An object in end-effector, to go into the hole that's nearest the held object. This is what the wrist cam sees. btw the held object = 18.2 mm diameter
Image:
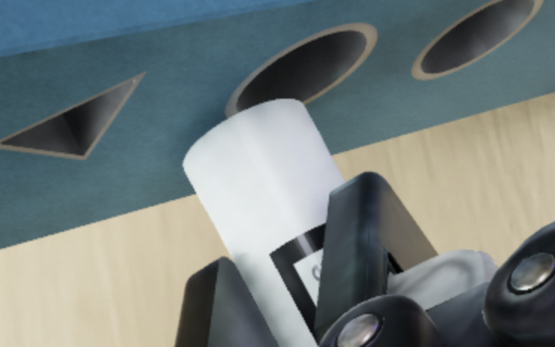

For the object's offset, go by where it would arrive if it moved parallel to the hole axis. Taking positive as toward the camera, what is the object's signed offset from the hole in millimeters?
-2 mm

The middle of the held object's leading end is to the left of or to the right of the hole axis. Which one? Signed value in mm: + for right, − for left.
-11
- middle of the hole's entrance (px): [302, 75]
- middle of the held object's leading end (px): [242, 134]
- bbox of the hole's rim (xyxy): [236, 30, 366, 117]
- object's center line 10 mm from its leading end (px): [276, 198]
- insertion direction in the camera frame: [-0.48, -0.83, 0.29]
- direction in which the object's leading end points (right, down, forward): [-0.46, -0.84, 0.30]
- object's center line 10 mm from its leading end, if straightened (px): [277, 197]
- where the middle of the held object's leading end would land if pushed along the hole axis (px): [234, 120]
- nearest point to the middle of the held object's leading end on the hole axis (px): [310, 89]
